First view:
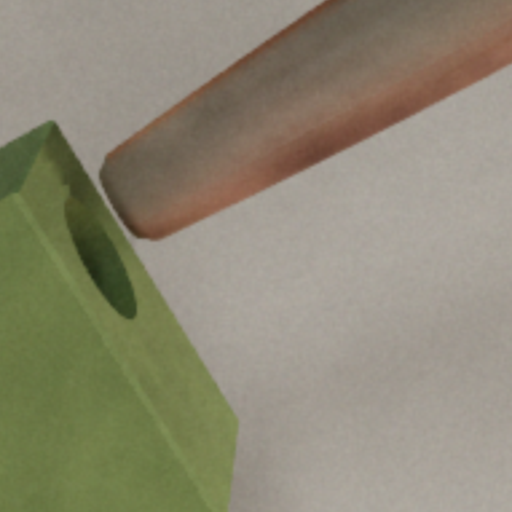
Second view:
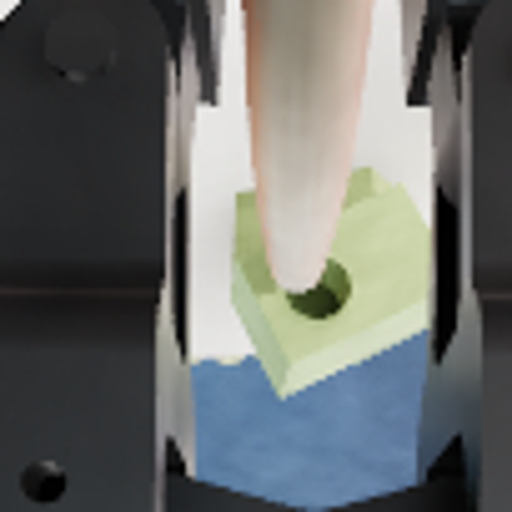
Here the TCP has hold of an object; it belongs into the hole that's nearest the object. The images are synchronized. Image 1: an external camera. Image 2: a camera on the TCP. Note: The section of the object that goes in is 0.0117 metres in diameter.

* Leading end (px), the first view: (119, 205)
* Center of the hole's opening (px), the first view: (101, 258)
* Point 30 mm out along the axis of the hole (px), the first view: (392, 103)
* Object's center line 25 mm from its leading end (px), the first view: (354, 66)
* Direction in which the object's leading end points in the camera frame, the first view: [-0.86, 0.49, 0.16]
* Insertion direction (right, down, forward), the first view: [-0.87, 0.44, 0.22]
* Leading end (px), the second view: (296, 270)
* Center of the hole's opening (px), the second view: (317, 287)
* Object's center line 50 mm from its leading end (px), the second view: (301, 156)
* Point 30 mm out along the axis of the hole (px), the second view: (333, 237)
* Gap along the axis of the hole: 3 mm
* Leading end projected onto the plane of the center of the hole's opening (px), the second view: (295, 275)
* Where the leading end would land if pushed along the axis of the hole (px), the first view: (91, 220)
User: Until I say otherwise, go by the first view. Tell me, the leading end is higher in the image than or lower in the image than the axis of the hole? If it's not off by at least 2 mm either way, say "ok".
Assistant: Higher
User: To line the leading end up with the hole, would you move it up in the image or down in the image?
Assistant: Down
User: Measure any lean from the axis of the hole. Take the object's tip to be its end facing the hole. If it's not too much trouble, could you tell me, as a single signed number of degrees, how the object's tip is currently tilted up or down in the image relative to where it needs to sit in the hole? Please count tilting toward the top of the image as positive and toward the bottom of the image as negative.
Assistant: -2°
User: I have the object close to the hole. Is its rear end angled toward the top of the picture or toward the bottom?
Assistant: Top
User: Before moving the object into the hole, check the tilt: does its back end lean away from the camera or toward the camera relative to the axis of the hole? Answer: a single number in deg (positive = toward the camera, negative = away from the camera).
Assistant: -4
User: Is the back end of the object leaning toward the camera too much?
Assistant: No
